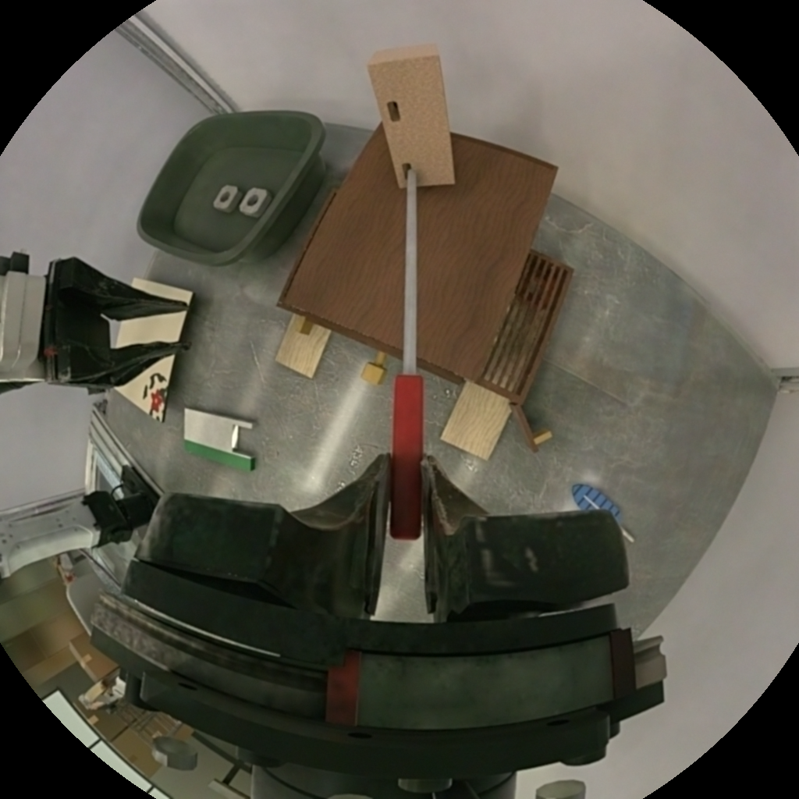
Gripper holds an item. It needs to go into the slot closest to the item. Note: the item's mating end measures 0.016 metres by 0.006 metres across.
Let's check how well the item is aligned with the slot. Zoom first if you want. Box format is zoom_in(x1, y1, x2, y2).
zoom_in(360, 150, 460, 250)
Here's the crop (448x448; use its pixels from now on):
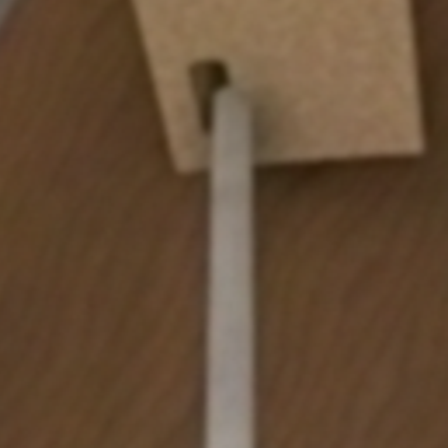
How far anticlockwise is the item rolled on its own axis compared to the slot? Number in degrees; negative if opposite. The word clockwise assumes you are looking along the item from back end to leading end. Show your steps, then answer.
Across its leading end, its midline runs from (215, 122) to (250, 122)
Matched to the slot, that would run from (215, 124) to (249, 120)
So it's rolled about 9° clockwise
=> -9
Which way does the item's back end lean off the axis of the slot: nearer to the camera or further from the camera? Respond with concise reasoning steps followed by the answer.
If it were straight, the item would be seen about 33° from end-on
It's seen about 35° from end-on
Its back end leans 35 - 33 = 2° further from the camera, so its leading end points nearer to the camera
=> Further
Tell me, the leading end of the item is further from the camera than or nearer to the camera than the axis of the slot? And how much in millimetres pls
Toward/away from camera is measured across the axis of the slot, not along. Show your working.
Leading end at (232, 122), slot at (213, 97)
Gap along the axis ≈ 5.1 mm
Pushed straight in, it lands at (233, 108)
Its miss has a component of 9.0 px further from the camera
Scale that way ≈ 4.51 px/mm
Offset = 9.0 / 4.51 = 2.0 mm
=> 2.0 mm further
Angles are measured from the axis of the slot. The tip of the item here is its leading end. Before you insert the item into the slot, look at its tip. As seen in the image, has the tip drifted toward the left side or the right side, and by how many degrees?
The left side, 2 degrees
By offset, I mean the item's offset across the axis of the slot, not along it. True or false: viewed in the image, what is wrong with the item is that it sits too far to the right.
True
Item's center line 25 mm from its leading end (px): (232, 205)
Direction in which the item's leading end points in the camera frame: [0.03, -0.96, 0.27]
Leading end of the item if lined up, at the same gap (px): (212, 112)
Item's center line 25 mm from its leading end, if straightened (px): (228, 202)
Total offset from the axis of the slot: 4.1 mm
